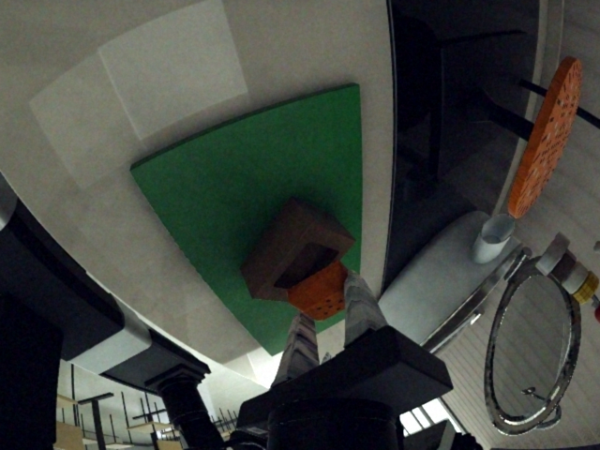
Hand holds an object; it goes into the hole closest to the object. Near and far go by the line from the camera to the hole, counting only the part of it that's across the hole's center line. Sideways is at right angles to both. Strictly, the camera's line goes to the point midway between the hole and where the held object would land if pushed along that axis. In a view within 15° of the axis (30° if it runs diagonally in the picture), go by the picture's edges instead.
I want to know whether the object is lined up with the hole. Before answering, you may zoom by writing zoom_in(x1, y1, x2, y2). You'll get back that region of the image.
zoom_in(220, 210, 350, 340)
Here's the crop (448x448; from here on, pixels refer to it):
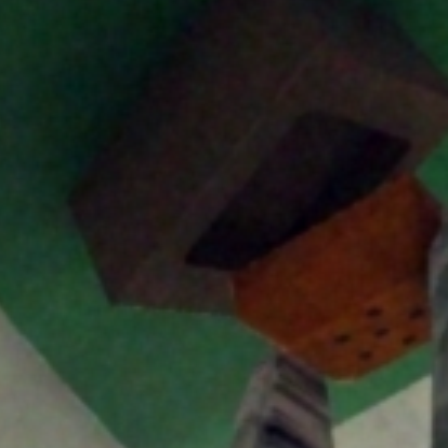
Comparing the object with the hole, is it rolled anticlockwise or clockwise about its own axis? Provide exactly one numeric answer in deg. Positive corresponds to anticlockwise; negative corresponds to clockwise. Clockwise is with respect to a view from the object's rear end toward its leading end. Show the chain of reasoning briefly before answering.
Across its leading end, its midline runs from [273, 305] to [446, 208]
Matched to the hole, that would run from [292, 314] to [429, 196]
So it's rolled about 17° clockwise
Final answer: -17
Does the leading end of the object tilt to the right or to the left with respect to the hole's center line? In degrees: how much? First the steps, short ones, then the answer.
Leading end at [357, 259]
10 mm back along its center line: [369, 297]
If it were straight, that would be at [381, 294]
The difference has a component of 11.0 px to the left
At about 4.95 px/mm, that's 11.0 / 4.95 = 2.2 mm
Its rear end leans asin(2.2 / 10) = 13° that way, so its leading end points to the right
Final answer: right, 13°
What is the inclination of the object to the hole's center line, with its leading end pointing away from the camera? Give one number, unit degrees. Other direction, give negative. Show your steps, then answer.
Leading end at [357, 259]
10 mm back along its center line: [369, 297]
If it were straight, that would be at [381, 294]
The difference has a component of 3.0 px nearer to the camera
At about 2.12 px/mm, that's 3.0 / 2.12 = 1.4 mm
Its rear end leans asin(1.4 / 10) = 8° that way, so its leading end points further from the camera
Final answer: 8
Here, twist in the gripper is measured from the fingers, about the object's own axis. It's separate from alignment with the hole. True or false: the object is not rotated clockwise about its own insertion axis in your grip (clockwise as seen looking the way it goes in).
False
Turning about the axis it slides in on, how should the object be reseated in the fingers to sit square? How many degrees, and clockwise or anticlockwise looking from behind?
15 degrees anticlockwise
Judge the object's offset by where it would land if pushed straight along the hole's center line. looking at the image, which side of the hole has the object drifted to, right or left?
right
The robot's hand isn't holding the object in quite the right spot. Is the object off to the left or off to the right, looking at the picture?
It's off to the right.
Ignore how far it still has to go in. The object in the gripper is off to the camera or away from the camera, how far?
Away from the camera, 6.5 mm.
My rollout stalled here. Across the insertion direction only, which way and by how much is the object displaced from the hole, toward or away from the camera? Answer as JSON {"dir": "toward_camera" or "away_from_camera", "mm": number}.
{"dir": "away_from_camera", "mm": 6.5}
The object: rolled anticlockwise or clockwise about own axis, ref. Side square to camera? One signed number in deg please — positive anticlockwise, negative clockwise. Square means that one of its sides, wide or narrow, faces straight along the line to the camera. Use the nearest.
19
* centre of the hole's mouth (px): [300, 203]
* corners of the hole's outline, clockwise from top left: [306, 106], [416, 143], [295, 279], [178, 263]
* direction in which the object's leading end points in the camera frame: [-0.19, -0.61, 0.77]
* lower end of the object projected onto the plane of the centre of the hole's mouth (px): [322, 208]
